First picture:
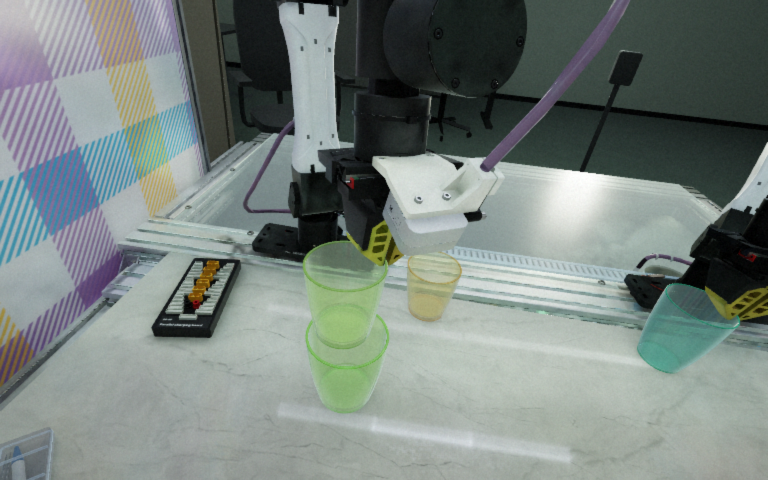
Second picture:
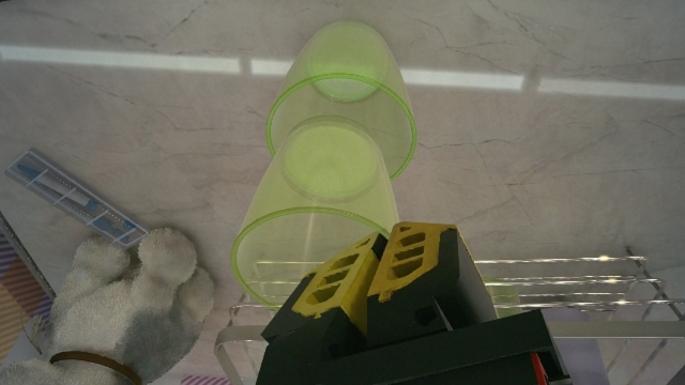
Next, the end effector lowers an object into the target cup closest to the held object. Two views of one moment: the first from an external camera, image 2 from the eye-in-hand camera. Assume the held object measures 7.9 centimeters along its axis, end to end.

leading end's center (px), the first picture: (342, 328)
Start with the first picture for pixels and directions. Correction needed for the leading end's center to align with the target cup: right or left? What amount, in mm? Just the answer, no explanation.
right, 5 mm
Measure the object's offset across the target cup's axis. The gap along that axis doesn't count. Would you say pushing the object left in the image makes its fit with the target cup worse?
Yes
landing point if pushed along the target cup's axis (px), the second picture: (332, 145)
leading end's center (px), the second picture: (331, 155)
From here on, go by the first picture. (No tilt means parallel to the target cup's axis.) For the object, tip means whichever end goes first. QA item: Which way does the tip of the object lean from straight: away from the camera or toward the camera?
The tip leans 2° toward the camera.
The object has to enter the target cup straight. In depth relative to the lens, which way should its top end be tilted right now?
Toward the lens
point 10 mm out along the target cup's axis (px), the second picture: (339, 153)
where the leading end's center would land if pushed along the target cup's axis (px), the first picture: (342, 334)
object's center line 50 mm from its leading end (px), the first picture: (344, 289)
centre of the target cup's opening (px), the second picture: (340, 141)
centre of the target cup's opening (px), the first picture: (347, 333)
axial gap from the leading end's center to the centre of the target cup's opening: 9 mm
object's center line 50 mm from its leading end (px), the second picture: (324, 221)
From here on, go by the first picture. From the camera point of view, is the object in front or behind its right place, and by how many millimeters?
In front, 2 mm
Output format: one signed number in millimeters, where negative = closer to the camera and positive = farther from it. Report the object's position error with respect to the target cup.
-2
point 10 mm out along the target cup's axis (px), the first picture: (348, 326)
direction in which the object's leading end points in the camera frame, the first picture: [-0.09, 0.84, 0.53]
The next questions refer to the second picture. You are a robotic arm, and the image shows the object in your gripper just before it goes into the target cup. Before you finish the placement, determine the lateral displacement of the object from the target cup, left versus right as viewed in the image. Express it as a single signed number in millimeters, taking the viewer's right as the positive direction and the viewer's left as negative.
-4 mm
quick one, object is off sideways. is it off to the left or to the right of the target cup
to the left
